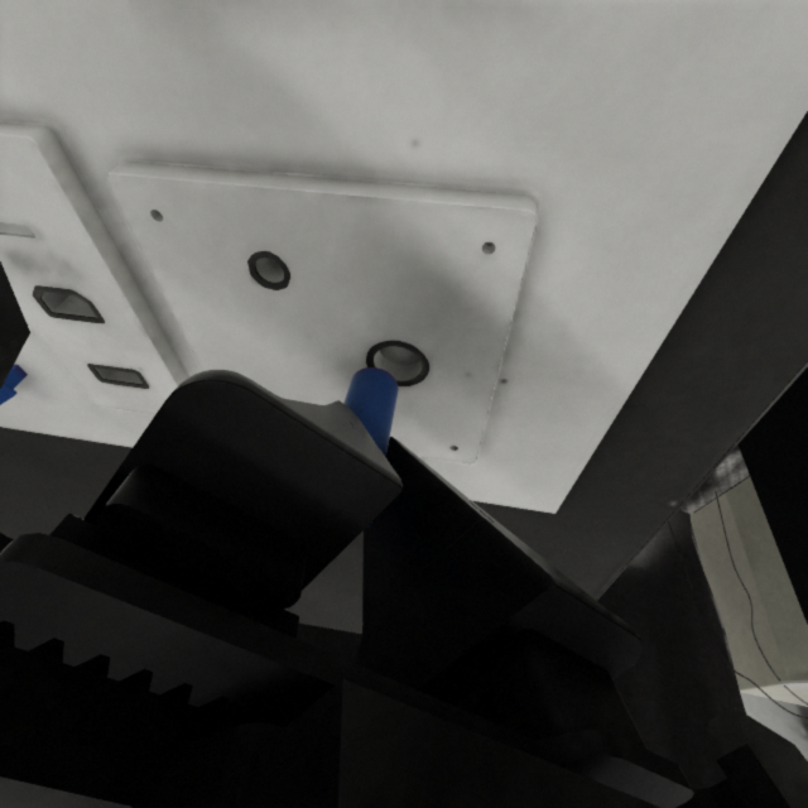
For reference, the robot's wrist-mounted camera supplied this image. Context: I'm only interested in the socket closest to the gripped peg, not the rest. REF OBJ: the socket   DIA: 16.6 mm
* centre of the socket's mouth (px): (397, 364)
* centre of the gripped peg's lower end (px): (374, 386)
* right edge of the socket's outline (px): (421, 371)
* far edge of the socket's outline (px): (392, 380)
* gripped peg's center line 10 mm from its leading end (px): (369, 405)
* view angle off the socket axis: 46.2°
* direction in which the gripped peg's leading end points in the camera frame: [0.11, -0.64, 0.76]
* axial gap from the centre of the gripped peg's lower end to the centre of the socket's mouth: 8 mm
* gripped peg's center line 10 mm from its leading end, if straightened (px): (368, 409)
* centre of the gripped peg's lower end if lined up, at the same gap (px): (393, 382)
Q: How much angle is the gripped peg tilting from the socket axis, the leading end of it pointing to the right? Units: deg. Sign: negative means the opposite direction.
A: -0.7
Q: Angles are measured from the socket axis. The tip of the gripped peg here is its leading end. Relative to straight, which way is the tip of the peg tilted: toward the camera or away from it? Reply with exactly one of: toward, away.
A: away
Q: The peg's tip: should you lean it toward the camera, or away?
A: toward
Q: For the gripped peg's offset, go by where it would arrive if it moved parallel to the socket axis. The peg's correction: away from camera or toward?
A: Toward the camera.
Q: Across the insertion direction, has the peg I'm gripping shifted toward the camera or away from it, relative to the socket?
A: It has shifted away from the camera.
